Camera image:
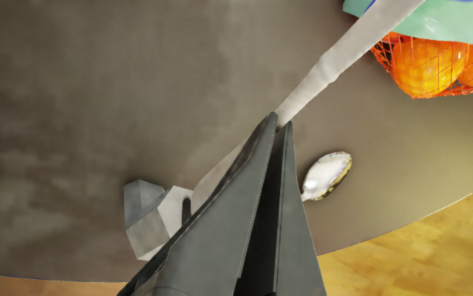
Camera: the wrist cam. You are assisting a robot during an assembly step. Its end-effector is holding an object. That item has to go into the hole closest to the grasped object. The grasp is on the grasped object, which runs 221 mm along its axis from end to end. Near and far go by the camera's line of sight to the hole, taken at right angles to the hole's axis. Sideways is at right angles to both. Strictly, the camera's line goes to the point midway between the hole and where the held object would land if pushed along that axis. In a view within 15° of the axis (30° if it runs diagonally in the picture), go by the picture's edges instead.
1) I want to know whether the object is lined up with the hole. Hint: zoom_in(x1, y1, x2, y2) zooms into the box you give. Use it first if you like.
zoom_in(160, 160, 260, 260)
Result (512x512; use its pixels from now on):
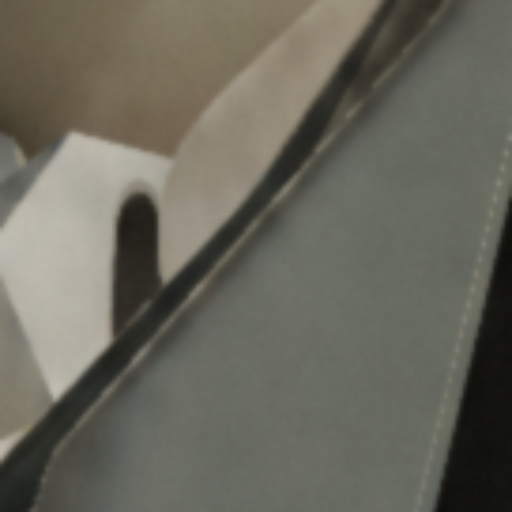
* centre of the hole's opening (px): (137, 281)
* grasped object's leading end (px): (167, 249)
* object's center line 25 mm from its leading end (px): (272, 138)
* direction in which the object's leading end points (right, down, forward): [-0.49, 0.54, 0.69]
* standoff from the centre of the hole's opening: 14 mm
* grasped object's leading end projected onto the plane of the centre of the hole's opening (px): (103, 291)
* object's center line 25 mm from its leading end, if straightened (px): (297, 165)

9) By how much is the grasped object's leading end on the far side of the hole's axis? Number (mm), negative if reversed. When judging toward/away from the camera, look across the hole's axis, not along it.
-5

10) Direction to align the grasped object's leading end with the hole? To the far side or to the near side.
far side

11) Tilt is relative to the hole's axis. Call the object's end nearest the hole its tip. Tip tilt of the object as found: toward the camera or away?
As found, the tip is tilted 2° away from the camera.

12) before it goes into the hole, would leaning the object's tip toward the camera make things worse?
no

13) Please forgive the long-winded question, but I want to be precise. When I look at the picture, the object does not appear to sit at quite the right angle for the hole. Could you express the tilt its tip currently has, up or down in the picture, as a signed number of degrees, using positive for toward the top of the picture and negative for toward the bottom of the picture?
-8°
